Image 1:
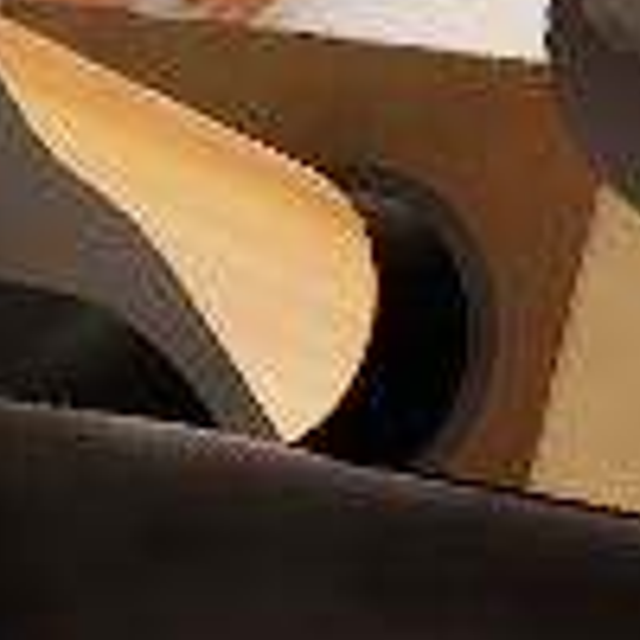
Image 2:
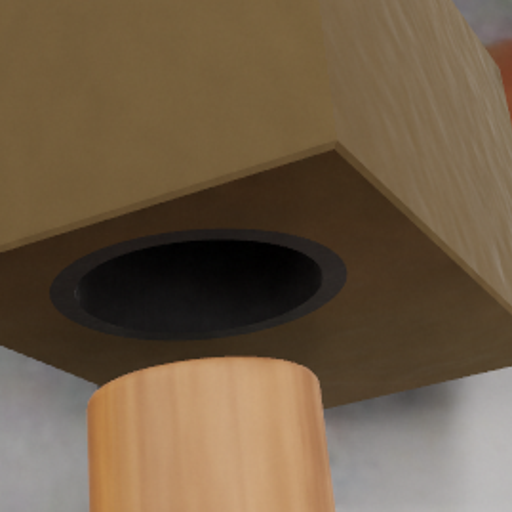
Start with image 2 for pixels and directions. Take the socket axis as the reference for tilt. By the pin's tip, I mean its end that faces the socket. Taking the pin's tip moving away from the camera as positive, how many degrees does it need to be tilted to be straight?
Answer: 2°
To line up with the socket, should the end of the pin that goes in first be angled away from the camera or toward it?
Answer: away
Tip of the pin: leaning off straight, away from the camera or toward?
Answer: Toward
